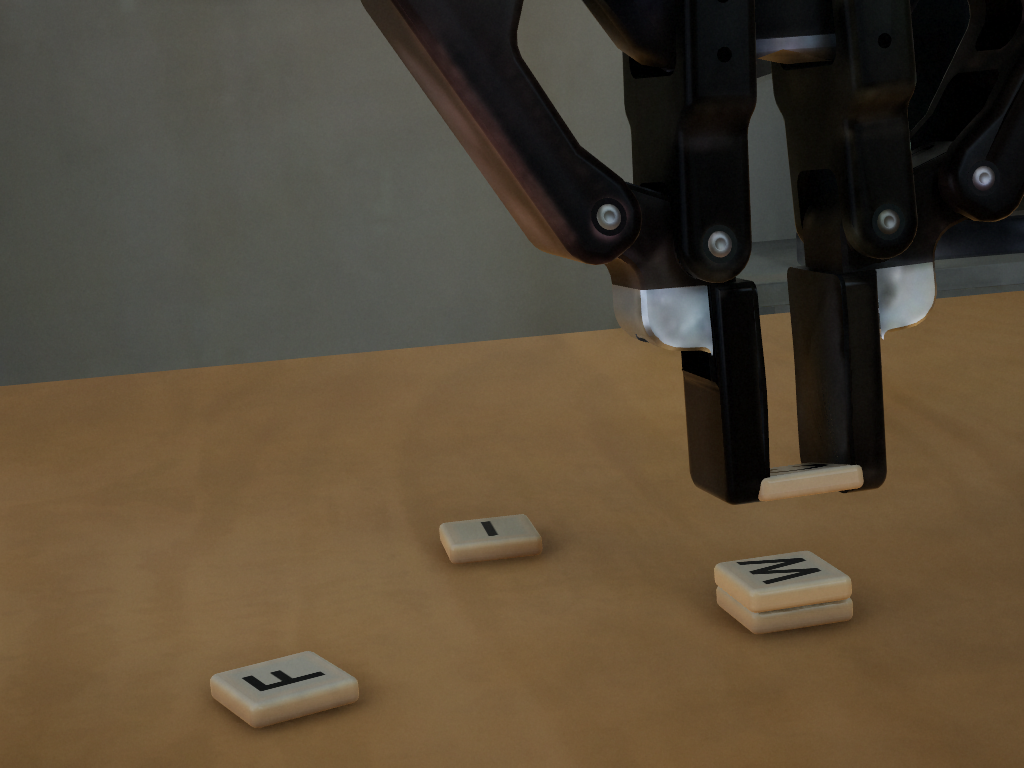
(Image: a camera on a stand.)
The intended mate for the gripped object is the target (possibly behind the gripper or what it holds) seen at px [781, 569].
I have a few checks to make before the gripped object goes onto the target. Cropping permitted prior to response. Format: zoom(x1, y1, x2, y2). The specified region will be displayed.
zoom(670, 410, 1010, 750)
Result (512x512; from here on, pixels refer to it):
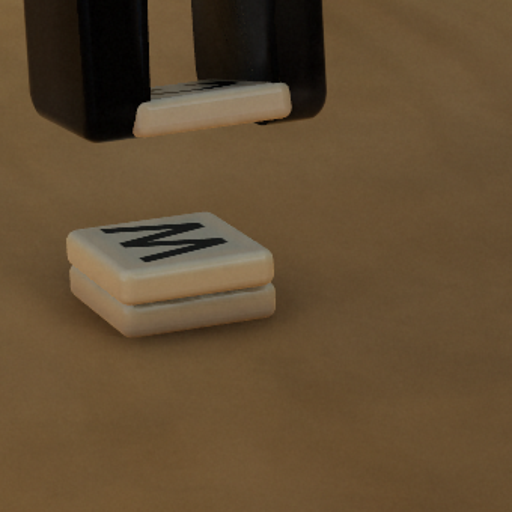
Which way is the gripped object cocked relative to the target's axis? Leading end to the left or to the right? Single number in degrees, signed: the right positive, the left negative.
4
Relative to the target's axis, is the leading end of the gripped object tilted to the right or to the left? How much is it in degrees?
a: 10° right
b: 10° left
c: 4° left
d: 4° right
d
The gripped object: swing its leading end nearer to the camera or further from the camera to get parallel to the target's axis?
Further
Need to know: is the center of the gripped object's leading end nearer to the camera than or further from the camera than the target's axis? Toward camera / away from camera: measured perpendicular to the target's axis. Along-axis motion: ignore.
Further
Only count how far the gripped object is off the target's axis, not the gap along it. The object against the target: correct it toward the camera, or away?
toward the camera
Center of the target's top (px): [167, 239]
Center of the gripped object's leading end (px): [187, 124]
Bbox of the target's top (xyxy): [62, 208, 277, 273]
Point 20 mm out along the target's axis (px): [159, 71]
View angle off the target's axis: 73°
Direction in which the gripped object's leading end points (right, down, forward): [0.12, 0.99, 0.01]
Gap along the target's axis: 13.4 mm
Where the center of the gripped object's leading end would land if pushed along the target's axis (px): [192, 236]
